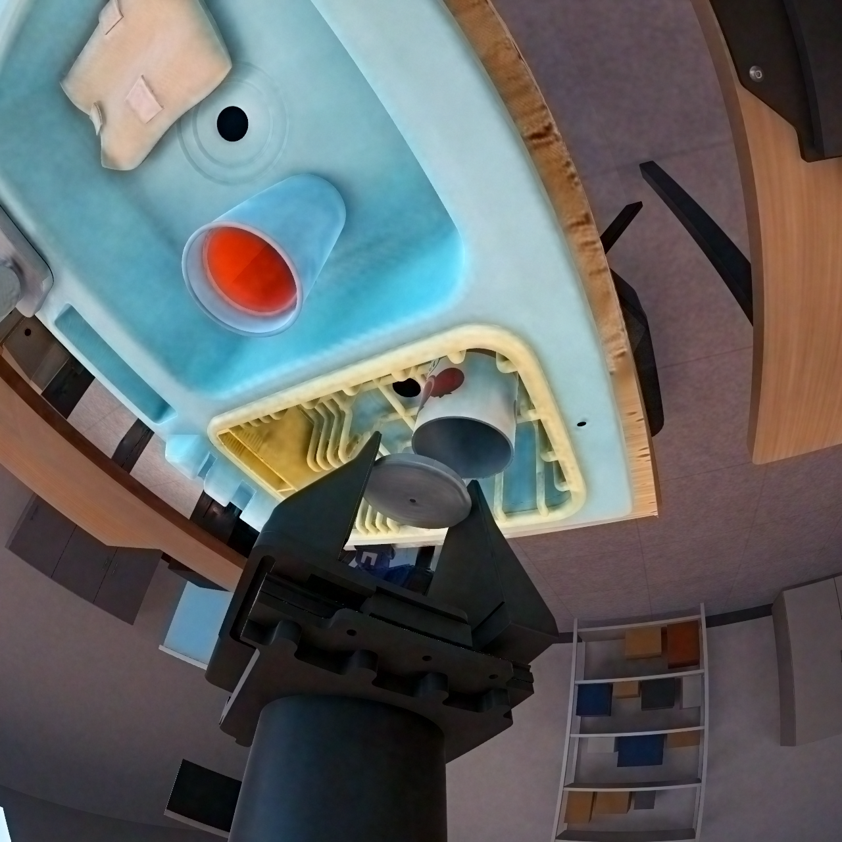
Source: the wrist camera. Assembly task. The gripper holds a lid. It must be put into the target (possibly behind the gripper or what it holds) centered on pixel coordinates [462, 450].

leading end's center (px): (417, 485)
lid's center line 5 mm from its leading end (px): (414, 495)
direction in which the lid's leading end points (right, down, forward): [0.23, -0.71, 0.66]
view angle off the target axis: 53°
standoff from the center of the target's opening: 19.5 mm
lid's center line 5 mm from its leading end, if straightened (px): (415, 495)
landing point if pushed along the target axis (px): (425, 447)
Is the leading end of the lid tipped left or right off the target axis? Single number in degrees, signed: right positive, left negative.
+3
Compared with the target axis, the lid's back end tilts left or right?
left
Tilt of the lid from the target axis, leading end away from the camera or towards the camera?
away
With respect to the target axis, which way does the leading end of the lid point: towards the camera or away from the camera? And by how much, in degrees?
2° away
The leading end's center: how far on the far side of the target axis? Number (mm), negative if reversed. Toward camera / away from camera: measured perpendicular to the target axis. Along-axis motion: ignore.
+3.0
